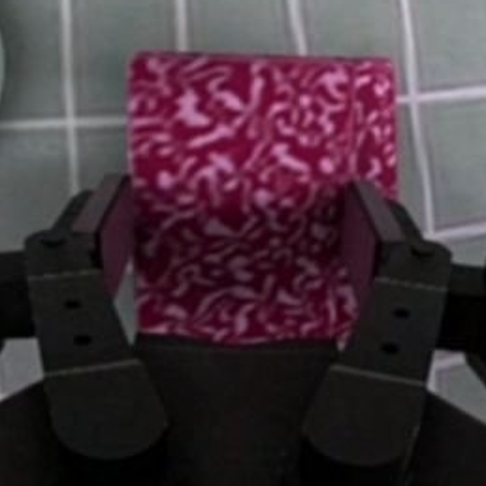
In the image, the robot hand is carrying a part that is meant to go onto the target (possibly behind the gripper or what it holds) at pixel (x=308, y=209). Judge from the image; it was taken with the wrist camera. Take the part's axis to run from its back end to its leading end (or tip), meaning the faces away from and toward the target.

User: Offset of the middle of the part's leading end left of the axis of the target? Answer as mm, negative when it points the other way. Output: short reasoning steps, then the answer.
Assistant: Leading end at [238, 218], target at [308, 209]
Gap along the axis ≈ 17.9 mm
Pushed straight on, it lands at [234, 209]
Its miss has a component of 74.2 px left
Scale that way ≈ 3.33 px/mm
Offset = 74.2 / 3.33 = 22.3 mm
Answer: 22.3
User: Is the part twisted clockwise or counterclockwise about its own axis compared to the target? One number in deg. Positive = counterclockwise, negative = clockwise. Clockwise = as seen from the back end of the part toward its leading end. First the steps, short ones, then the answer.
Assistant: Across its leading end, its midline runs from [132, 213] to [344, 219]
Matched to the target, that would run from [132, 215] to [345, 216]
So it's rolled about 1° clockwise
Answer: -1
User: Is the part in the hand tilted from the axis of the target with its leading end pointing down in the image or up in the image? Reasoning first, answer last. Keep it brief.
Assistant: Leading end at [238, 218]
10 mm back along its center line: [238, 234]
If it were straight, that would be at [241, 223]
The difference has a component of 10.9 px down in the image
At about 3.89 px/mm, that's 10.9 / 3.89 = 2.8 mm
Its back end leans asin(2.8 / 10) = 16° that way, so its leading end points up in the image
Answer: up
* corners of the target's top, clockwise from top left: [213, 62], [396, 62], [394, 338], [214, 350]
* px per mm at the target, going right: 3.3
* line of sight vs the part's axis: 25 degrees
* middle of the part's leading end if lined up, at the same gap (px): [321, 217]
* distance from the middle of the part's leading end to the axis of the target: 22.3 mm
